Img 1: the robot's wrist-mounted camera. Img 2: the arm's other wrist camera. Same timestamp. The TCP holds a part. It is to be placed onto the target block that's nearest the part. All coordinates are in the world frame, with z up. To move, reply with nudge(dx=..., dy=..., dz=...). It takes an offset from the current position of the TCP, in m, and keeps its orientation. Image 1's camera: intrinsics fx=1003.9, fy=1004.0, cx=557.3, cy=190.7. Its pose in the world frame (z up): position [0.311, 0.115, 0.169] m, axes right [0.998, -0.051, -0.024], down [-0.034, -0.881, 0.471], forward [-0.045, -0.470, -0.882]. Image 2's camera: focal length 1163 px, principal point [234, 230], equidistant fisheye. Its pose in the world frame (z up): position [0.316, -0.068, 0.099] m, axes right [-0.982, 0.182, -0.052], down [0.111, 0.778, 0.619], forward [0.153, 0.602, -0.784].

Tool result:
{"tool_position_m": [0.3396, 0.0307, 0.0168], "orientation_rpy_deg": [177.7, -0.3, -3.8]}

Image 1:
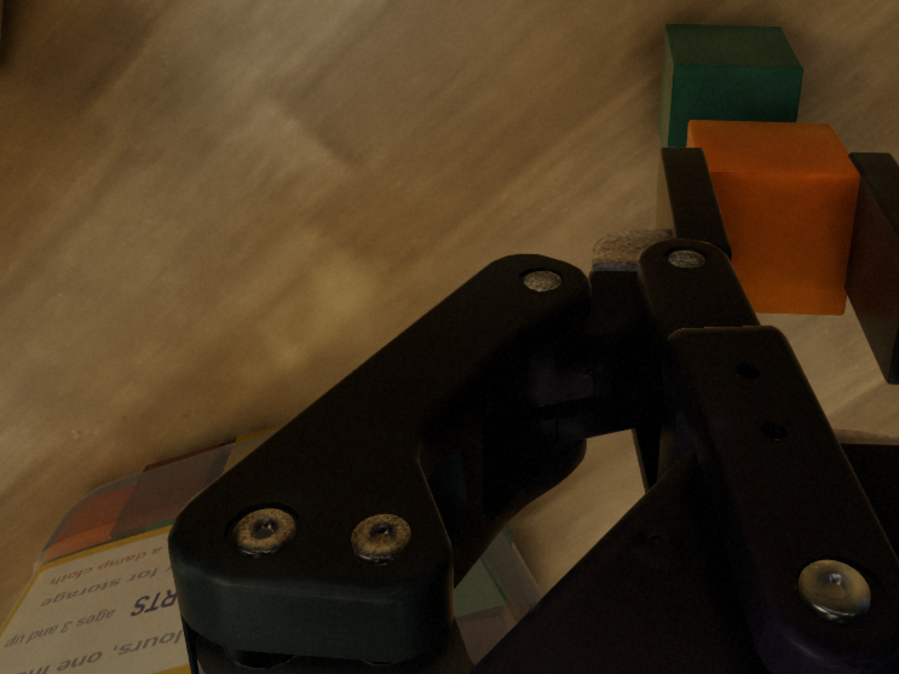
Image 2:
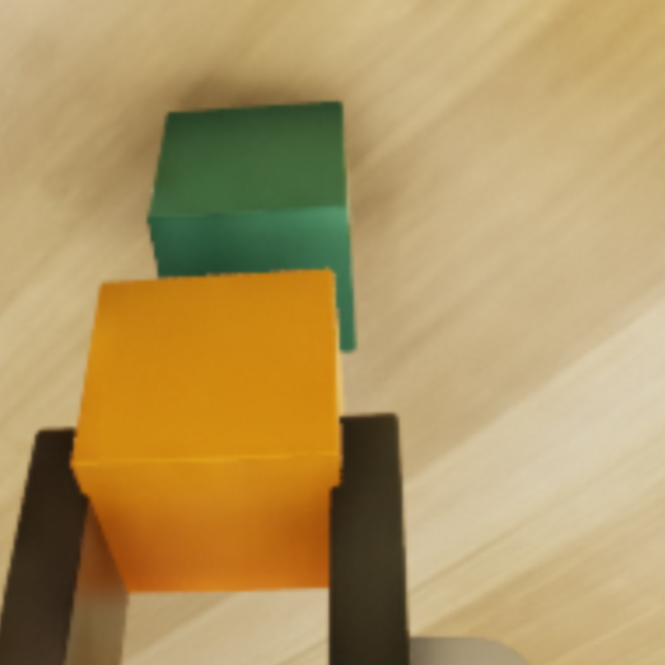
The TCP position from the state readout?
[0.3396, 0.0307, 0.0168]

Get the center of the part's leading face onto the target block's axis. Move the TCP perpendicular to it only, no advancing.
nudge(dx=-0.0018, dy=0.0050, dz=0.0000)

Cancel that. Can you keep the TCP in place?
nudge(dx=0.0000, dy=0.0000, dz=0.0000)
